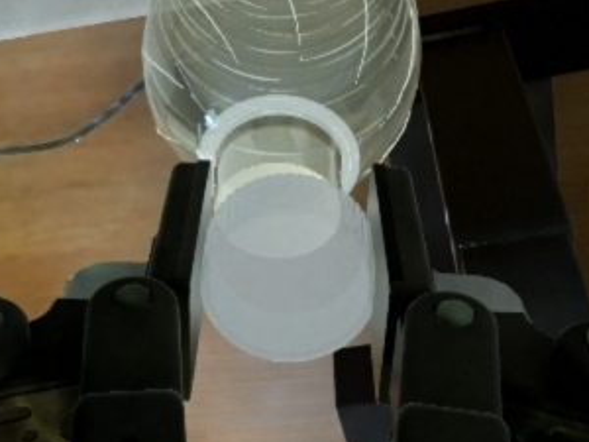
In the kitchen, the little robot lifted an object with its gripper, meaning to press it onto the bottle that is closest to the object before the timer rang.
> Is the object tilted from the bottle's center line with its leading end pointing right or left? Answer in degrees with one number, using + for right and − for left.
0
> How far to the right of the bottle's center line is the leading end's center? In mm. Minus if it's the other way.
+2
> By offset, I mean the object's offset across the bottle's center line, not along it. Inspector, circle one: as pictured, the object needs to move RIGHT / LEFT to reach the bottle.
Left
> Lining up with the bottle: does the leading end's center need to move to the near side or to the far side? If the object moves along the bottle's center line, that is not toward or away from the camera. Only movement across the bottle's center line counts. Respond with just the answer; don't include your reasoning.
far side
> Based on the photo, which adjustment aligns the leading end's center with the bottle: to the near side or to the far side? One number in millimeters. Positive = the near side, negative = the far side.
-4
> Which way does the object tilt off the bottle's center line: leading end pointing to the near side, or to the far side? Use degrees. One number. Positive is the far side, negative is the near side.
+15
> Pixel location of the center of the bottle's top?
(277, 212)
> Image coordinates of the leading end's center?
(289, 249)
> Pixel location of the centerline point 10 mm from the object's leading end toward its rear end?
(289, 279)
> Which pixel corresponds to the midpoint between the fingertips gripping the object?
(290, 209)
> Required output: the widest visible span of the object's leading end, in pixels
170 px
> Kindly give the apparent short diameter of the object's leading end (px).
149 px
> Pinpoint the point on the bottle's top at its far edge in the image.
(276, 259)
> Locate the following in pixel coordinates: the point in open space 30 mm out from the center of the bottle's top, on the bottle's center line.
(274, 335)
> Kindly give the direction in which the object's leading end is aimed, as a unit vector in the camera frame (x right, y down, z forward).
[0.04, -0.42, 0.91]
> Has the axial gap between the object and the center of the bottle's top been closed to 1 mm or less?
no
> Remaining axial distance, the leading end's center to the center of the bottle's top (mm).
14 mm
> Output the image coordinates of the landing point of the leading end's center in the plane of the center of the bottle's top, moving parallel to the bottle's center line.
(289, 195)
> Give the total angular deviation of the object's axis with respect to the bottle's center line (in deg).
15°
